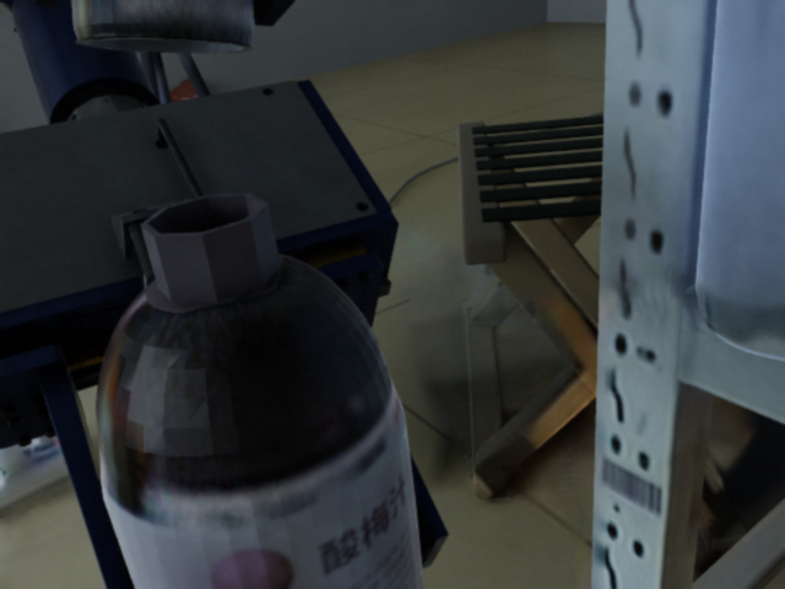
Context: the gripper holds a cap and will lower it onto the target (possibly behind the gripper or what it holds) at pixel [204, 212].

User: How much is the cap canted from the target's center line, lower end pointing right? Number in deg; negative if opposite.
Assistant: -10
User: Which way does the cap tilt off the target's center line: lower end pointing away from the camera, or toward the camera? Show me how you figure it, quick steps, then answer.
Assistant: If it were straight, the cap would be seen about 85° from end-on
It's seen about 94° from end-on
Its top leans 94 - 85 = 9° away from the camera, so its lower end points toward the camera
Answer: toward
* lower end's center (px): [167, 46]
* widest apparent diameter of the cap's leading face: 179 px
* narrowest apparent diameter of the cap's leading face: 14 px
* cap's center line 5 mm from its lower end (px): [165, 18]
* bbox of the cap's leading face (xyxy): [74, 38, 253, 53]
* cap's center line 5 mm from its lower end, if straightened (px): [160, 18]
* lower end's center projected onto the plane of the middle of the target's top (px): [205, 216]
